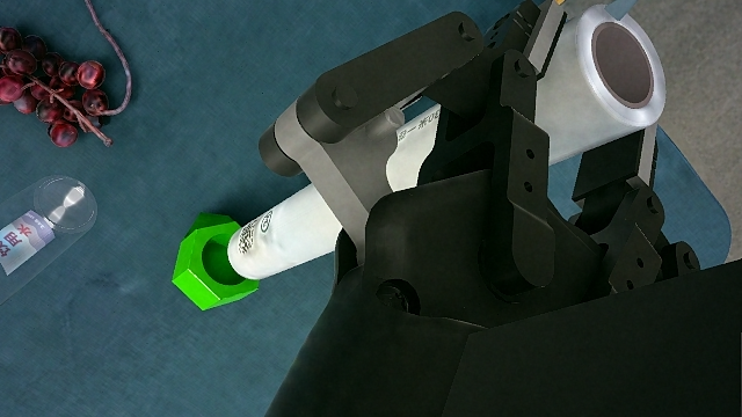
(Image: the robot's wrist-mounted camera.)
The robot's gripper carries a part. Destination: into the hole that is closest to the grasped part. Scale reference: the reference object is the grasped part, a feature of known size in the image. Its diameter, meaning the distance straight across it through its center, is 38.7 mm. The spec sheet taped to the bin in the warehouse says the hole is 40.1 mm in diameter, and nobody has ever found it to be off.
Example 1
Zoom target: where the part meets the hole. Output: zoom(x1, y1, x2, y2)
zoom(160, 100, 400, 340)
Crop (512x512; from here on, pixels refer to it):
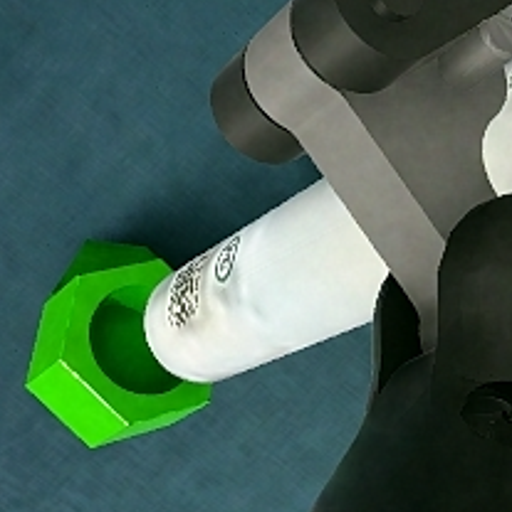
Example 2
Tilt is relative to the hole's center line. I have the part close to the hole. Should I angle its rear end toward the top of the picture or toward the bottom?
Top
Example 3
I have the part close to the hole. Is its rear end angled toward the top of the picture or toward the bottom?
Bottom
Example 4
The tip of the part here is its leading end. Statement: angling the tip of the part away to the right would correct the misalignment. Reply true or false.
false
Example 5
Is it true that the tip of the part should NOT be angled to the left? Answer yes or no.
no
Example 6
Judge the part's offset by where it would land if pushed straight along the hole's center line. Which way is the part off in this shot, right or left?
It's off to the right.
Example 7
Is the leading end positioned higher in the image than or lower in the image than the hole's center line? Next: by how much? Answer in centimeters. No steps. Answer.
lower, 0.42 cm
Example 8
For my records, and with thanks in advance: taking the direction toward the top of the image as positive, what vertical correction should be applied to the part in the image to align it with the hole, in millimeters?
+4.2 mm
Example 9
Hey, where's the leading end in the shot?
(201,324)
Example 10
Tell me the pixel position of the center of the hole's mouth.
(145,338)
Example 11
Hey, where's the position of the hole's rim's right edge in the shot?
(198,350)
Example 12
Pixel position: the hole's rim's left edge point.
(89,327)
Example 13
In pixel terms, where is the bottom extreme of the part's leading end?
(193,382)
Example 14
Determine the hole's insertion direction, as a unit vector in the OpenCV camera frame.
[-0.57, 0.35, 0.74]
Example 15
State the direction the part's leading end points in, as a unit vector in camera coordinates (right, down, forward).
[-0.51, 0.24, 0.83]
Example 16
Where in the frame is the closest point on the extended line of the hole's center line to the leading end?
(186,309)
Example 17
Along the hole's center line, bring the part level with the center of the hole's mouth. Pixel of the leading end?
(158,353)
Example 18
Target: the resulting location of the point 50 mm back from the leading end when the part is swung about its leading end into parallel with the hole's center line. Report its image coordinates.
(273,276)
